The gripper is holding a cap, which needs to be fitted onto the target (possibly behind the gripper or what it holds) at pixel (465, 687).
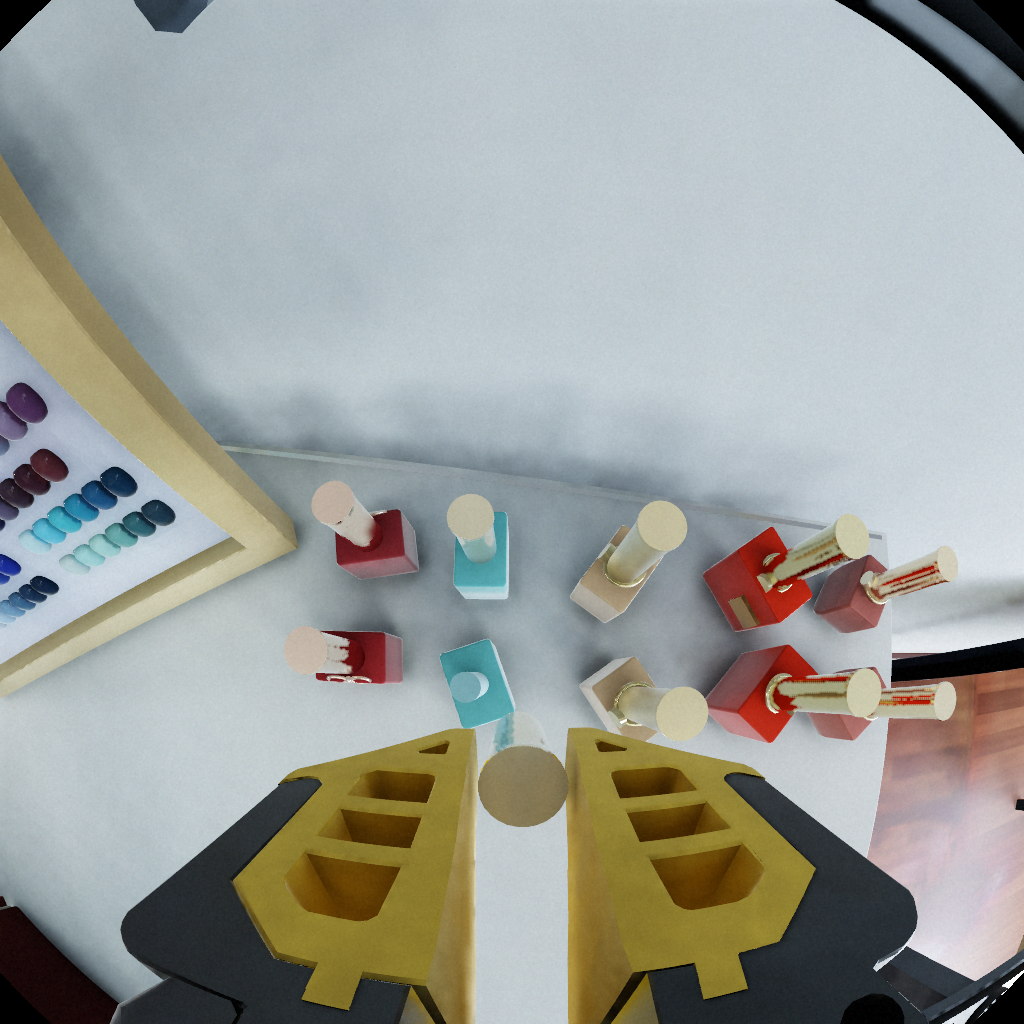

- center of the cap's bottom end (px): (518, 734)
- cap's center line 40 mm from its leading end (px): (522, 779)
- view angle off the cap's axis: 12 deg
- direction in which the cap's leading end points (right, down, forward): [0.00, 0.26, 0.96]

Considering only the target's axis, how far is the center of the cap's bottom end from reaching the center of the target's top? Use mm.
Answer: Can't tell exactly when looking along the axis: about 9 to 24 mm. A side view would help.
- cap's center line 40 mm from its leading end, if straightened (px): (519, 763)
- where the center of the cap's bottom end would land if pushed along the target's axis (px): (518, 726)
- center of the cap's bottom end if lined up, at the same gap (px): (457, 689)

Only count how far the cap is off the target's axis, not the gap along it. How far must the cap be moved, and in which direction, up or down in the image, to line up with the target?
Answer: 11.7 mm up

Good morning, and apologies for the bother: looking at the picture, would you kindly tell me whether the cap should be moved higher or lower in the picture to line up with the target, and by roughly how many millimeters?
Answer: Higher, by 11.7 mm

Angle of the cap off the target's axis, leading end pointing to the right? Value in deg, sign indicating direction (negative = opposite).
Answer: -1

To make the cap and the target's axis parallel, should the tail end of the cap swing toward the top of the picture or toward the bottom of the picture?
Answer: up
